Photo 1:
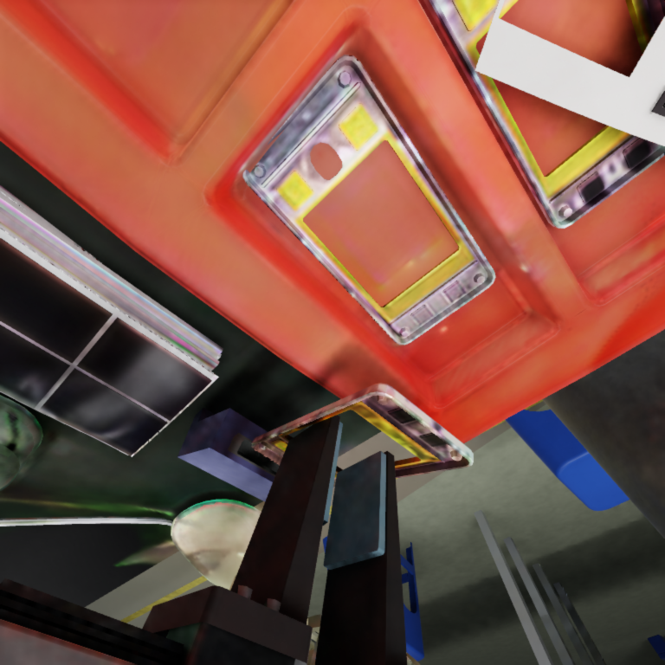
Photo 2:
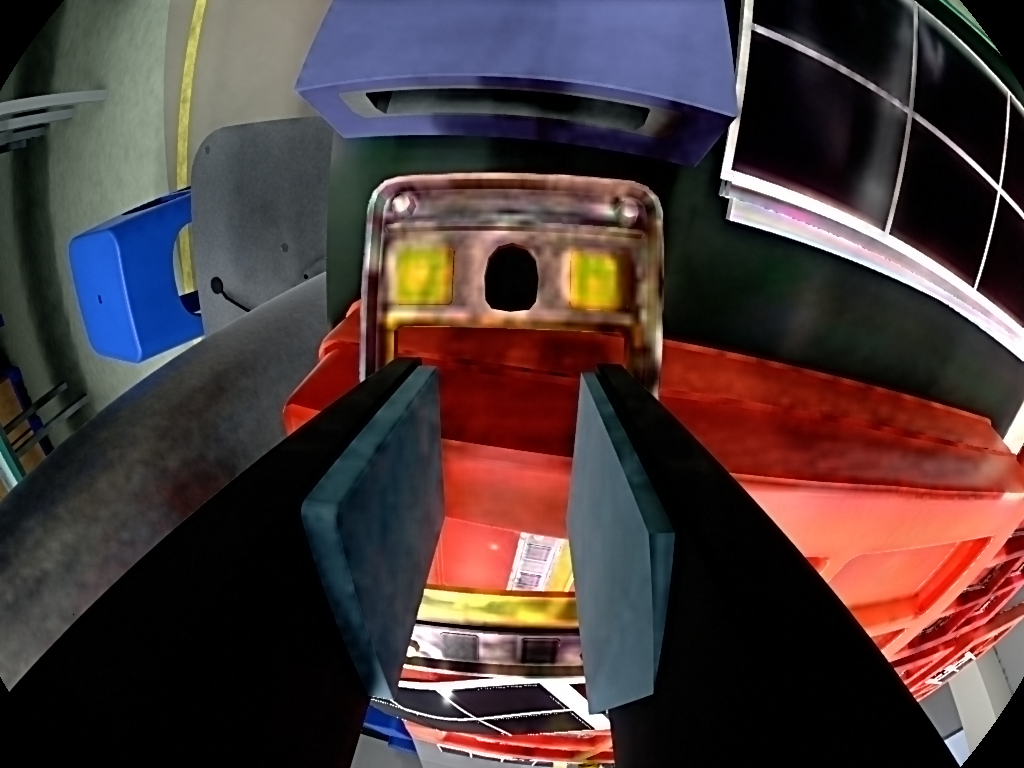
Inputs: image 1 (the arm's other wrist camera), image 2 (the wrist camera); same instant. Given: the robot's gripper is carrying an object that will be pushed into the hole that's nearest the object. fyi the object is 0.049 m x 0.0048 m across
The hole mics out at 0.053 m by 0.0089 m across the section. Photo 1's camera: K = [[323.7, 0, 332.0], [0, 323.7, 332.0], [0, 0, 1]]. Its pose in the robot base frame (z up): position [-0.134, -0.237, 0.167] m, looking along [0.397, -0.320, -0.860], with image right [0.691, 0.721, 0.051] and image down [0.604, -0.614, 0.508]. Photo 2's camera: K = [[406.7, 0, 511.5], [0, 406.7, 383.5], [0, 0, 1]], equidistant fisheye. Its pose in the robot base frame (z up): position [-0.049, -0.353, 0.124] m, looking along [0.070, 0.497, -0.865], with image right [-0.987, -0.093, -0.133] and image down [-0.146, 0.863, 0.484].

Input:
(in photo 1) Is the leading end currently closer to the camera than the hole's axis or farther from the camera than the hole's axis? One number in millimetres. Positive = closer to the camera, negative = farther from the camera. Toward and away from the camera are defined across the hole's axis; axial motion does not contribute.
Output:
5.4
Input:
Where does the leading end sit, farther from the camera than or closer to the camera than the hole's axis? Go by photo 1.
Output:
closer
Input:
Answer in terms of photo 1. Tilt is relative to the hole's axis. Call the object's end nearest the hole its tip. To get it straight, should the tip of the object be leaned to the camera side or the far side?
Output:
Lean it 5° to the camera side.
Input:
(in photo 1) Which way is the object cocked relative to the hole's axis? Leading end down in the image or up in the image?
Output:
down
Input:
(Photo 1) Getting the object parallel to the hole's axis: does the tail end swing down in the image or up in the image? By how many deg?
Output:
3° down
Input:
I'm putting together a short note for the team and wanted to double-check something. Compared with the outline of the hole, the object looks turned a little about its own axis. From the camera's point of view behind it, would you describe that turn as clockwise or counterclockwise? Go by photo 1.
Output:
Clockwise
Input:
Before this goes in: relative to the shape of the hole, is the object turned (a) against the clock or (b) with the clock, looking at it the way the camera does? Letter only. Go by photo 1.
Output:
b
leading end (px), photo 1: (287, 464)
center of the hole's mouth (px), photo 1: (277, 466)
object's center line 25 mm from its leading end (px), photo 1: (313, 457)
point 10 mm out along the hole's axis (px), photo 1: (287, 465)
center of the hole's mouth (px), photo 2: (502, 102)
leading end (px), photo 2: (514, 177)
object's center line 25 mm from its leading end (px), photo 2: (509, 324)
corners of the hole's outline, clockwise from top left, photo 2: (364, 92), (650, 108), (640, 132), (380, 114)
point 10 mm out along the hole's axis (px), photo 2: (494, 146)
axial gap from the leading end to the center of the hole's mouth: 17.1 mm
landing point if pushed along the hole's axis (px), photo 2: (528, 97)
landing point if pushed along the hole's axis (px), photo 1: (269, 467)
